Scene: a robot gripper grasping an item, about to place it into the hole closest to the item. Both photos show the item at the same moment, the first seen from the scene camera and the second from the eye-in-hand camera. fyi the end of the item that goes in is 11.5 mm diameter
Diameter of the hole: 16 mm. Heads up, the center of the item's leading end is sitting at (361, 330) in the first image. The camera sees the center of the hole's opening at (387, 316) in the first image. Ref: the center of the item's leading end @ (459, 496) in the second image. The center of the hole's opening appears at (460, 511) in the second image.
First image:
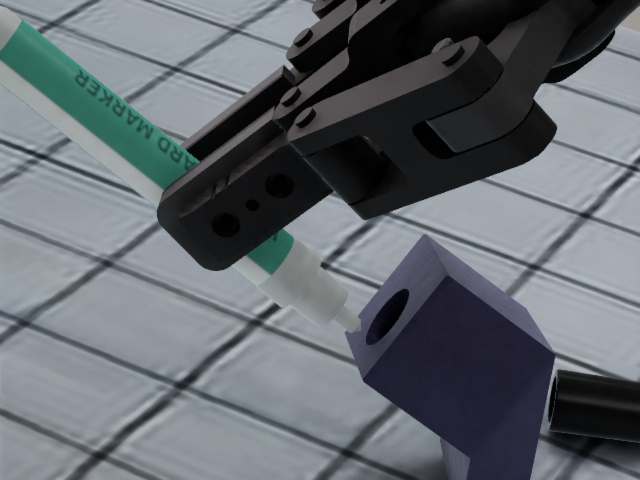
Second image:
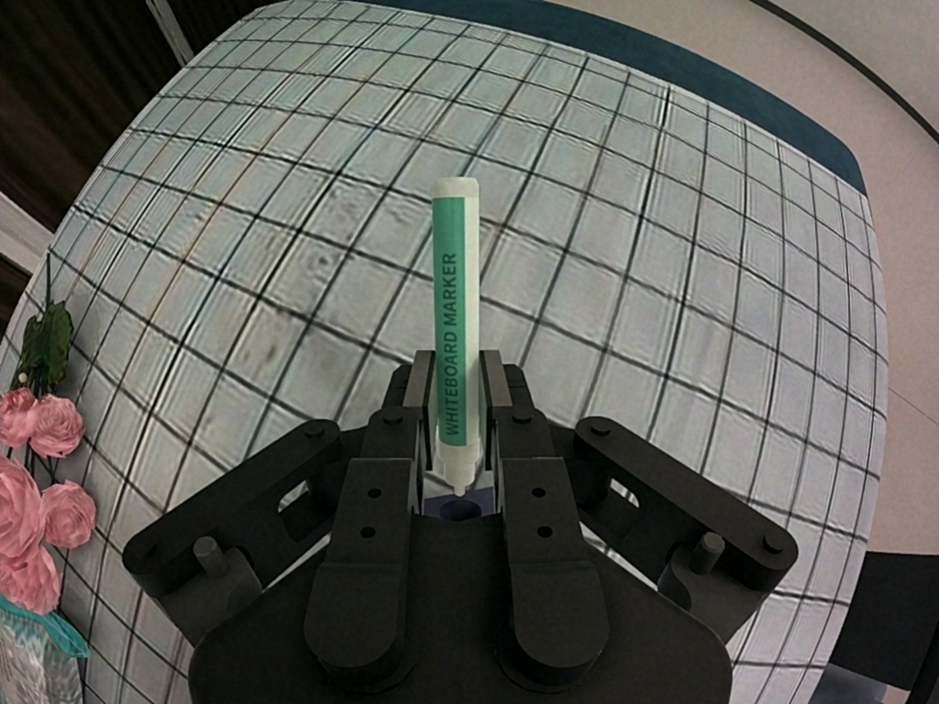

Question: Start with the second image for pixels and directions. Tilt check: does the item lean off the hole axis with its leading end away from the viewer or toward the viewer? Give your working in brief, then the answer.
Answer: Leading end at (459, 496)
50 mm back along its center line: (457, 377)
If it were straight, that would be at (457, 374)
The difference has a component of 2.4 px toward the viewer
At about 0.93 px/mm, that's 2.4 / 0.93 = 2.6 mm
Its back end leans asin(2.6 / 50) = 3° that way, so its leading end points away from the viewer
Final answer: away
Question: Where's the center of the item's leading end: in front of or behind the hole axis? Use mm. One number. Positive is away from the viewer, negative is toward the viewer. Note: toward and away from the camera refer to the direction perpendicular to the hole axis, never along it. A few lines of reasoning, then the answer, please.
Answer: The second image: leading end at (459, 496), hole at (460, 511)
The first image: leading end at (361, 330), hole at (387, 316)
Let g be the gap along the axis, d the offset away from the second image's camera, and s the offset to the right in the second image
s ≈ -0.2 mm
In the second image it looks 6.0 mm out along the axis: 0.8 g + 0.6 d = 6.0
In the first image it looks 6.3 mm across the axis (down is positive): 0.9 d - 0.44 s = 6.3
Solving: g = 2.3 mm, d = 6.9 mm
Final answer: 6.9
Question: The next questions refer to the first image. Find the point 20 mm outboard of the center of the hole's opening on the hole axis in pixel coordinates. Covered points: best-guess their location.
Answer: (320, 268)
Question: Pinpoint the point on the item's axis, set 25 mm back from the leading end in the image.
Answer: (281, 267)
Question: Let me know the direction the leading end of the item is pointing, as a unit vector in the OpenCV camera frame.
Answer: [0.75, 0.60, 0.27]
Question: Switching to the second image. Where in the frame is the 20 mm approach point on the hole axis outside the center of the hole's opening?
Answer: (459, 467)
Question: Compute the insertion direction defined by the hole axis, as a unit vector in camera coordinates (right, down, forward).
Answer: [0.00, 0.97, 0.26]
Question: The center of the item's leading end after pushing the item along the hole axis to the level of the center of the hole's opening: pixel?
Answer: (459, 501)
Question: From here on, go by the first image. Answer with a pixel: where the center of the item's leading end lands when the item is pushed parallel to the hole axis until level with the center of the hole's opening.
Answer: (368, 336)
